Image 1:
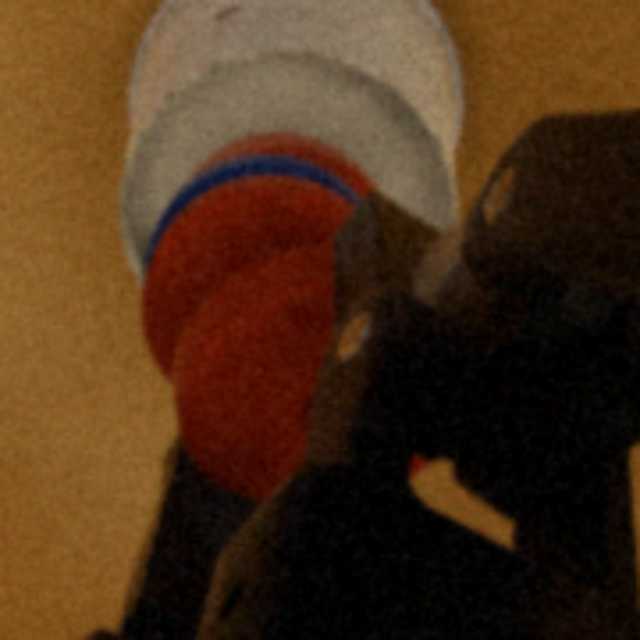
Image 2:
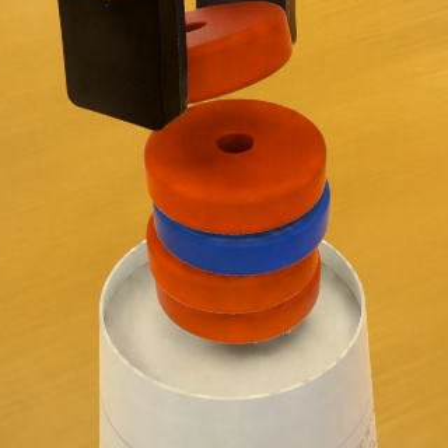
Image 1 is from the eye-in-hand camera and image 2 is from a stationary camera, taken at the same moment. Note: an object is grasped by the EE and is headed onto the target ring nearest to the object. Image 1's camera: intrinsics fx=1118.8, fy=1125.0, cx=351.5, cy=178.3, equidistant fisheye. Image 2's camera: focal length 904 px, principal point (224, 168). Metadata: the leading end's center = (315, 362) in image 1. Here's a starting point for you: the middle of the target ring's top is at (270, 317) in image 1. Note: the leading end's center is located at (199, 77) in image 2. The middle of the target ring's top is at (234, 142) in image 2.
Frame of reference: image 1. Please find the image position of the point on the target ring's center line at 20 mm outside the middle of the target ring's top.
(264, 375)

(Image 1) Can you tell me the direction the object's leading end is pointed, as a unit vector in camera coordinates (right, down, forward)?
[-0.23, -0.48, 0.85]

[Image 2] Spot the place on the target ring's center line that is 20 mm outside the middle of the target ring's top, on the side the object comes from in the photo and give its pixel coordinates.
(232, 54)

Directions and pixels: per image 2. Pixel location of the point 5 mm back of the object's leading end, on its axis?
(193, 52)

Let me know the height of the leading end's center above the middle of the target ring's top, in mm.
15.4

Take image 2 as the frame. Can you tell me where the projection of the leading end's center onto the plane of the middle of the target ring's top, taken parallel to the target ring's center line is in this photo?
(203, 143)

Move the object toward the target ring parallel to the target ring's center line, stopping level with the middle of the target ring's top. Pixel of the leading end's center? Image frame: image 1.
(315, 318)

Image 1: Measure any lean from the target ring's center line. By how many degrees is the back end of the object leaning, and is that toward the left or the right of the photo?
12°, toward the right.

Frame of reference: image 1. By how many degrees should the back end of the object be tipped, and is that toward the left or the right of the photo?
12°, toward the left.

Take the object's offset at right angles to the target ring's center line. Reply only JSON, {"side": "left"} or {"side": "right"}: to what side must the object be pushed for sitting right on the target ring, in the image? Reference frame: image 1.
{"side": "left"}

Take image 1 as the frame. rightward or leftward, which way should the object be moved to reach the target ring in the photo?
leftward

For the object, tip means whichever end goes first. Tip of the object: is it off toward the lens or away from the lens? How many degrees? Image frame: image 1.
Toward the lens, 14°

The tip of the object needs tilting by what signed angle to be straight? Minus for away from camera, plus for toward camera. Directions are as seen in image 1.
-14°
